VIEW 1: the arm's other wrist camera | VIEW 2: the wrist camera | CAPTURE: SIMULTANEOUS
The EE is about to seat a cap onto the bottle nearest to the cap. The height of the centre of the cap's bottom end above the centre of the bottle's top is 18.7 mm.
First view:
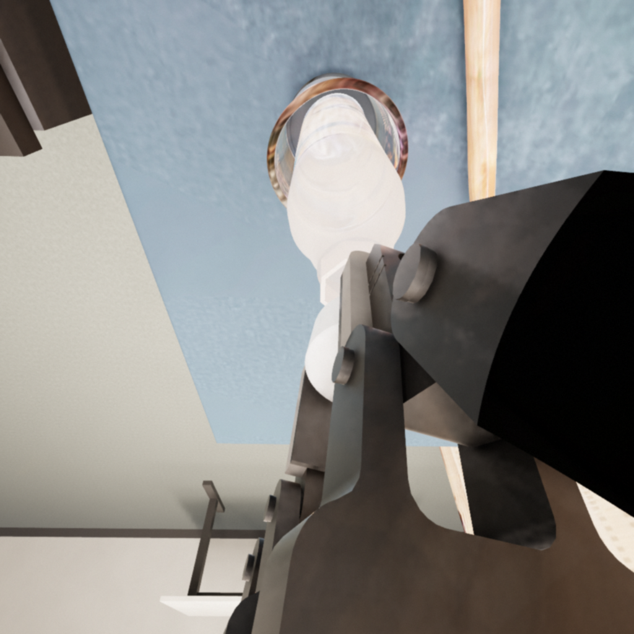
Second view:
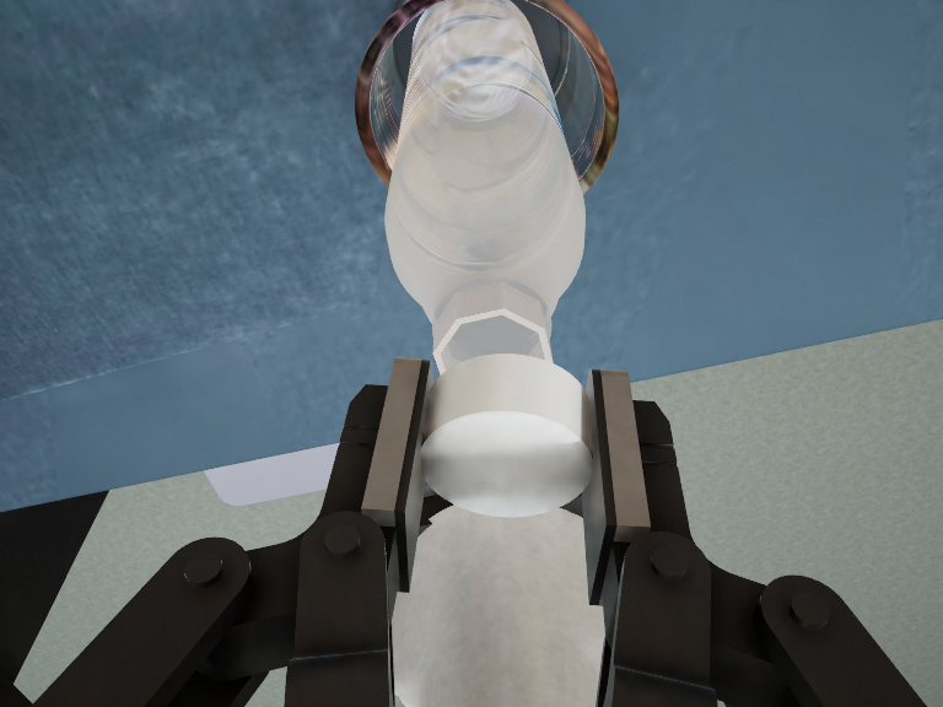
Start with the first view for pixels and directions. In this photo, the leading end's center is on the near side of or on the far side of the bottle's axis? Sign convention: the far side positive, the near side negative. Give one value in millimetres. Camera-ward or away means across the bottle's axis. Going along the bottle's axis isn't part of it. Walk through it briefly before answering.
The first view: leading end at (366, 337), bottle at (357, 290)
The second view: leading end at (507, 411), bottle at (493, 360)
Let g be the gap along the axis, d the offset away from the first view's camera, and s the offset to the right in the first view
s ≈ 0.6 mm
In the first view it looks 13.4 mm out along the axis: 0.61 g + 0.79 d = 13.4
In the second view it looks 9.6 mm out along the axis: 0.58 g - 0.33 d - 0.74 s = 9.6
Solving: g = 18.7 mm, d = 2.5 mm
Answer: +2.5

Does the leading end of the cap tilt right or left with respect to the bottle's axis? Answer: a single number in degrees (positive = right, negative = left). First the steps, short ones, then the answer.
Leading end at (366, 337)
10 mm back along its center line: (366, 361)
If it were straight, that would be at (371, 365)
The difference has a component of 4.8 px left
At about 3.97 px/mm, that's 4.8 / 3.97 = 1.2 mm
Its back end leans asin(1.2 / 10) = 7° that way, so its leading end points right
Answer: +7

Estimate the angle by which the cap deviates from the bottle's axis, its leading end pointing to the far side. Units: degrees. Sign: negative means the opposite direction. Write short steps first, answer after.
If it were straight, the cap would be seen about 46° from end-on
It's seen about 38° from end-on
Its back end leans 46 - 38 = 8° to the near side, so its leading end points to the far side
Answer: +8
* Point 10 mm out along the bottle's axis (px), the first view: (360, 311)
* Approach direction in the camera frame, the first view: [0.00, -0.66, 0.75]
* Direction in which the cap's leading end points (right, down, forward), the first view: [0.15, -0.56, 0.82]
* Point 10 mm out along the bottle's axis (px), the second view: (495, 389)
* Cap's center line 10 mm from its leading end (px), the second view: (506, 453)
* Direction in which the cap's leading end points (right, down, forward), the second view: [0.07, -0.71, 0.70]
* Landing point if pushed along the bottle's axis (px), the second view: (503, 353)
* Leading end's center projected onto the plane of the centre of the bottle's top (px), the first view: (360, 296)
